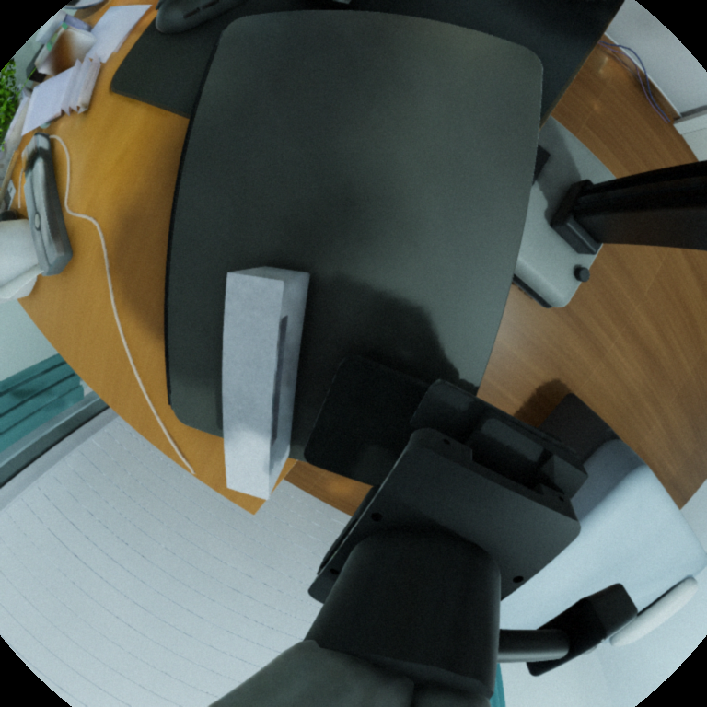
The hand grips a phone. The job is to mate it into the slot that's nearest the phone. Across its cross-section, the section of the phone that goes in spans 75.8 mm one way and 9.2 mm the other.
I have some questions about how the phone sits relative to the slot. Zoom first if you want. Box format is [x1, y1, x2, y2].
[200, 280, 500, 580]
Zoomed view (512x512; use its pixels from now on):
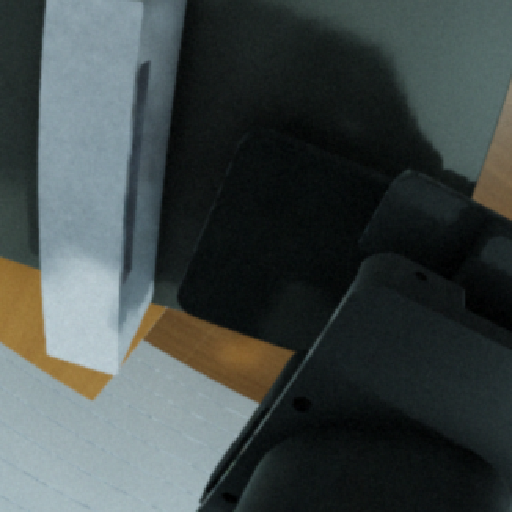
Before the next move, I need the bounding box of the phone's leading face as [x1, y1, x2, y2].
[173, 128, 244, 301]
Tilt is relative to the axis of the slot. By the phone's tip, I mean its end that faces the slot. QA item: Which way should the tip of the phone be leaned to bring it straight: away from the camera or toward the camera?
The tip should be leaned 8° away from the camera.
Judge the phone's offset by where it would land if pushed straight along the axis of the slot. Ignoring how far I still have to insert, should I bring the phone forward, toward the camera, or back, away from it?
I should bring it forward.
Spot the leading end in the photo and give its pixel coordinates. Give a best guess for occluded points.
(206, 221)
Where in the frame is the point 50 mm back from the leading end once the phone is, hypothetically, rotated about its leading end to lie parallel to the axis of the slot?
(353, 251)
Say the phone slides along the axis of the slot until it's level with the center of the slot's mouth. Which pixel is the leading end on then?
(138, 206)
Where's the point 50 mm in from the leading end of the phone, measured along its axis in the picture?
(342, 272)
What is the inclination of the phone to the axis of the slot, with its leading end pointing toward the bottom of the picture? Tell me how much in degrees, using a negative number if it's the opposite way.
-9
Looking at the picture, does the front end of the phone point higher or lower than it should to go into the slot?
higher
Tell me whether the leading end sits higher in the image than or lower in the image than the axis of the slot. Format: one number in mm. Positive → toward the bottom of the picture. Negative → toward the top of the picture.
8
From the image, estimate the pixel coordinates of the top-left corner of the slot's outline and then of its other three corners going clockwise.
(140, 65), (150, 58), (131, 270), (122, 286)
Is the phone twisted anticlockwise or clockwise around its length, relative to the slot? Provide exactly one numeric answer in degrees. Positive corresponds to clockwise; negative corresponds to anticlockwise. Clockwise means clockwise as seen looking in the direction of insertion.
0
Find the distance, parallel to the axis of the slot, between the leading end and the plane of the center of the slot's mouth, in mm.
23 mm
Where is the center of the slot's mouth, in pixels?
(133, 180)
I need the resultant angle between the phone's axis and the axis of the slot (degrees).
12°
